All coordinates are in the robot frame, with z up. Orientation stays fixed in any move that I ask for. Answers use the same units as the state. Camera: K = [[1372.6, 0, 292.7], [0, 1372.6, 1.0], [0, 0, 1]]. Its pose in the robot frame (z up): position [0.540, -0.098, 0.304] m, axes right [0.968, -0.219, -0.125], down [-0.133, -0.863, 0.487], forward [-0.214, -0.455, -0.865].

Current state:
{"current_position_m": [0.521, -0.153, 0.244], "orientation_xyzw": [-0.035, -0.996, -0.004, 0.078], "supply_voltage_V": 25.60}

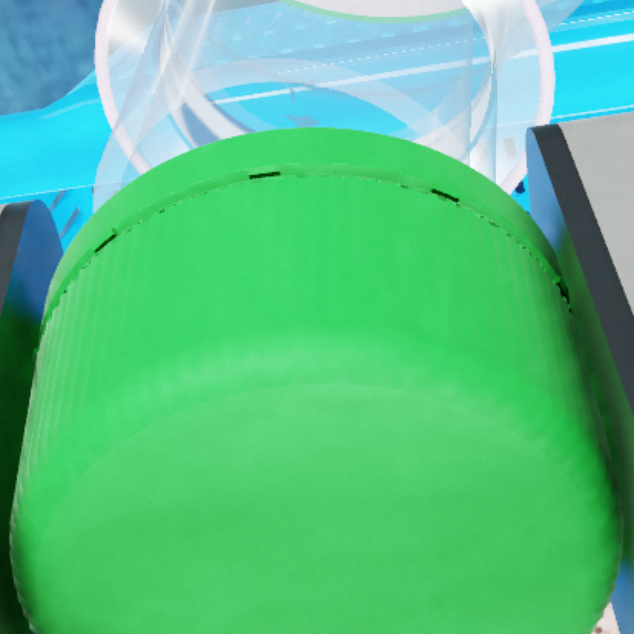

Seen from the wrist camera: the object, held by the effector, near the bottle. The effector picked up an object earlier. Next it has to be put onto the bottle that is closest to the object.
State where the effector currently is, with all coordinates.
[0.521, -0.153, 0.244]
